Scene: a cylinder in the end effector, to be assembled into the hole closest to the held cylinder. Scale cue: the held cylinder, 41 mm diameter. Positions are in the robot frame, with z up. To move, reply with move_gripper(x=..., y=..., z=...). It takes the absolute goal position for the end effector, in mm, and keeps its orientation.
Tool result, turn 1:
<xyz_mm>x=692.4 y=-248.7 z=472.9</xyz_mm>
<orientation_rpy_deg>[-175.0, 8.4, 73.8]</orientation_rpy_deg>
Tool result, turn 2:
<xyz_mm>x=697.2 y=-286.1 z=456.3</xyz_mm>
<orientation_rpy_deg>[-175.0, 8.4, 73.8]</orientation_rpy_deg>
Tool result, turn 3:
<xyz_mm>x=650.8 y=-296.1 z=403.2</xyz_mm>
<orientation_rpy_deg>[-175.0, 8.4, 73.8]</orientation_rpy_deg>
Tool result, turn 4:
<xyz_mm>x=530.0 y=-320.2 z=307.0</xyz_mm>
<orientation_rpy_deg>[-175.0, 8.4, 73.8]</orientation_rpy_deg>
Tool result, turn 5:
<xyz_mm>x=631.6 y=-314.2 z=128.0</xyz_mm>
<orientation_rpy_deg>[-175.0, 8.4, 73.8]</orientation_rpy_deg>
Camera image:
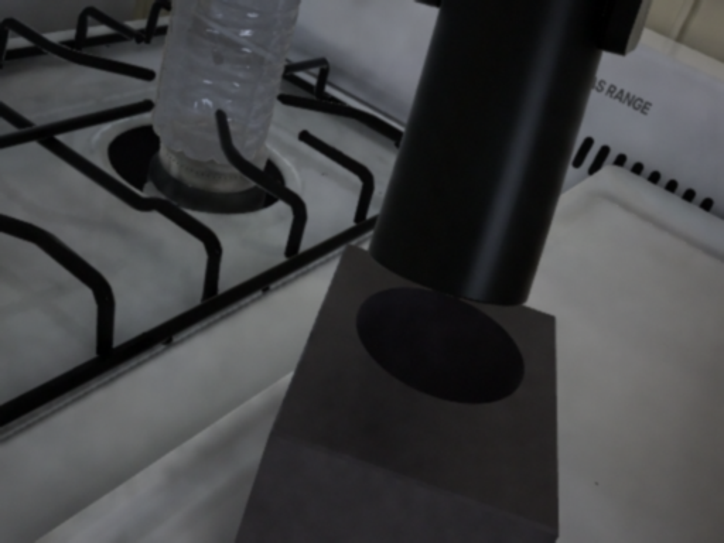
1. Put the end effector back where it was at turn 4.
move_gripper(x=530.0, y=-320.2, z=307.0)
